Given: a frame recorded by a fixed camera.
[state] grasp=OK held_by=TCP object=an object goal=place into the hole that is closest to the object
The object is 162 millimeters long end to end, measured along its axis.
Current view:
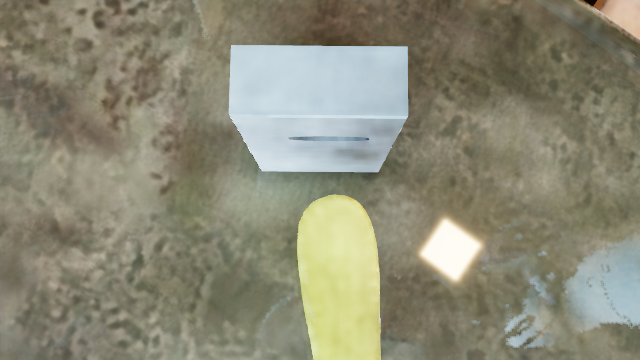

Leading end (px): (330, 194)
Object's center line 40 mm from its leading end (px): (349, 339)
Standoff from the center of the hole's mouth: 16.2 mm
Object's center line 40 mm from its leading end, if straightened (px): (329, 341)
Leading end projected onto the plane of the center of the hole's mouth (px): (331, 138)
